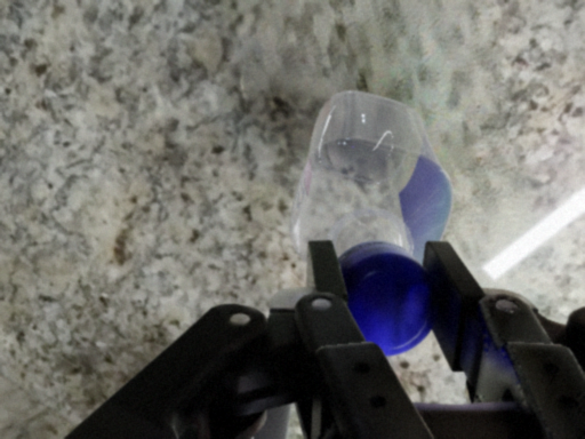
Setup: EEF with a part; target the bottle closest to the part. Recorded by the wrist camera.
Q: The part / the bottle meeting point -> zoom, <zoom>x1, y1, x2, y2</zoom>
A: <zoom>270, 140, 490, 360</zoom>
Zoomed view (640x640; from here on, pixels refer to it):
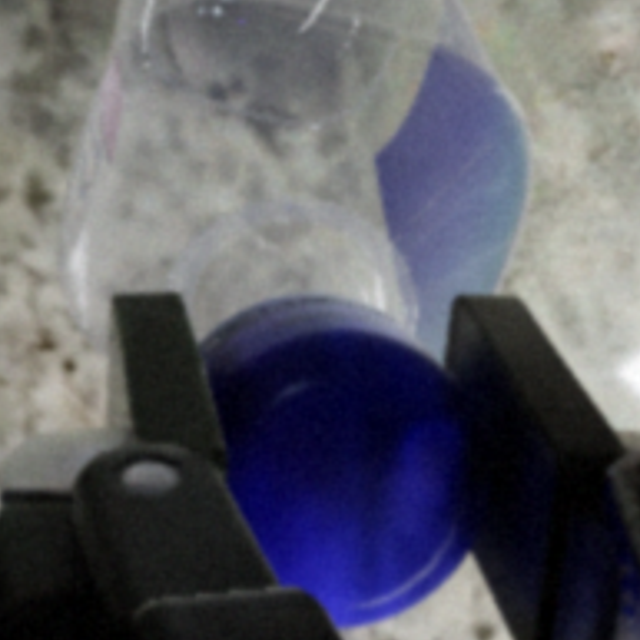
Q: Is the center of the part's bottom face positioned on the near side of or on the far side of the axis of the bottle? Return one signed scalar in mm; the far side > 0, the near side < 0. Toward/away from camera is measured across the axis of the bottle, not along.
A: -5
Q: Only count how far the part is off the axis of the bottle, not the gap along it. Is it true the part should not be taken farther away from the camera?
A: No
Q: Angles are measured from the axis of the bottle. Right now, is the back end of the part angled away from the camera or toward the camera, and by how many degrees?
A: Toward the camera, 14 degrees
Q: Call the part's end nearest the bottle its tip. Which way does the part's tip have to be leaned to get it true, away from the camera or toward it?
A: Toward
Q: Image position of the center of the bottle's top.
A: x=292, y=390
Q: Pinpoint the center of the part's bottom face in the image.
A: x=306, y=434
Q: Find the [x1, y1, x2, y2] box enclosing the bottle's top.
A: [186, 294, 401, 482]
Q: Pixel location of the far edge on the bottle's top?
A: x=299, y=483
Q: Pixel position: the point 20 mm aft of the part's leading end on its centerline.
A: x=345, y=492
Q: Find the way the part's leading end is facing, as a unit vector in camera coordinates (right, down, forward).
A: [-0.04, -0.15, 0.99]
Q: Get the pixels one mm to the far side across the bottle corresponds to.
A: 7.5
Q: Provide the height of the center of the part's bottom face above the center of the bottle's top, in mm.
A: 19 mm
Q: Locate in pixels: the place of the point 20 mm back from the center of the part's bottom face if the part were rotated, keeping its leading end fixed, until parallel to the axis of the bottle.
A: x=314, y=540
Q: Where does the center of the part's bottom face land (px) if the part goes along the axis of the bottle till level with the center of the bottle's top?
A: x=300, y=350
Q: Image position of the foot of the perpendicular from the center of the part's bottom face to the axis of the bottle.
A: x=298, y=477
